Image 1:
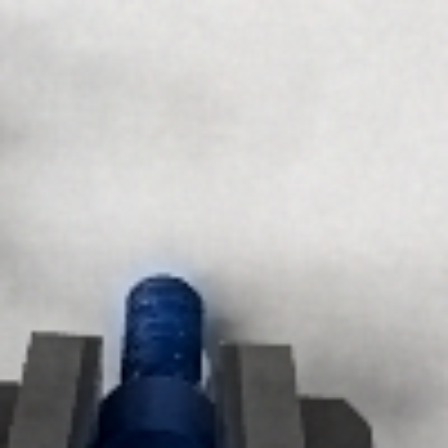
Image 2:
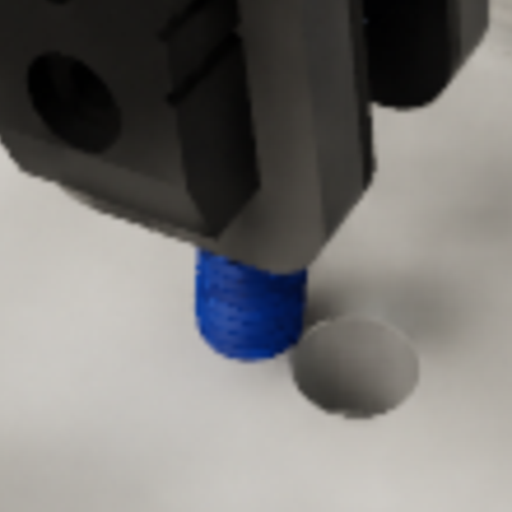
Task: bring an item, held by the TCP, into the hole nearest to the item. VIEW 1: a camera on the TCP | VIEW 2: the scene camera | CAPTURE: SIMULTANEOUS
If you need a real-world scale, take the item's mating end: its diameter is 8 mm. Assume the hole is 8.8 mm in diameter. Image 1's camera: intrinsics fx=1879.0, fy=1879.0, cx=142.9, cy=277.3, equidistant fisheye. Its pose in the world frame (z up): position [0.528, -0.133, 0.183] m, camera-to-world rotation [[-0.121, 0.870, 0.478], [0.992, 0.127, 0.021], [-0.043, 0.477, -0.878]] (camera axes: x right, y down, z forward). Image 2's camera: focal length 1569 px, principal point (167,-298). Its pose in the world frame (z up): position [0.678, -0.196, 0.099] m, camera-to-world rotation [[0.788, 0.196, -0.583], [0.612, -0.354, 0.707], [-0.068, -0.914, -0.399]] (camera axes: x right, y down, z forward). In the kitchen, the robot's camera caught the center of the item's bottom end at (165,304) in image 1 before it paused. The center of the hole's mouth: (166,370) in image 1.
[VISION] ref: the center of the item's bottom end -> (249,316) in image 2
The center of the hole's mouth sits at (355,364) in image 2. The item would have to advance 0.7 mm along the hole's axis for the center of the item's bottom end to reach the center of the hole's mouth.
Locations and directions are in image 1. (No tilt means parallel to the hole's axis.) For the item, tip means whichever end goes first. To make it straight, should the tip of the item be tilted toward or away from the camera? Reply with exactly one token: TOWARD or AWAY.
AWAY
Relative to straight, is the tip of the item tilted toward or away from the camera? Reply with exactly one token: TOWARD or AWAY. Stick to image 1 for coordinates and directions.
TOWARD
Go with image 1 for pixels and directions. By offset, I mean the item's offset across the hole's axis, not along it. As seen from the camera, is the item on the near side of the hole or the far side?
near
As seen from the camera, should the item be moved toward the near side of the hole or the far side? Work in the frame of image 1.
far
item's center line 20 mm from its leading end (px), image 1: (157,424)
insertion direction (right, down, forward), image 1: [0.04, -0.48, 0.88]
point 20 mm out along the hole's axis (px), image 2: (349,138)
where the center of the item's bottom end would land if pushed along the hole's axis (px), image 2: (249,324)
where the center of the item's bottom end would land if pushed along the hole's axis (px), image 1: (165,301)
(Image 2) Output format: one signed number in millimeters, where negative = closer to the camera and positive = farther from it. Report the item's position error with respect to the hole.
3.9
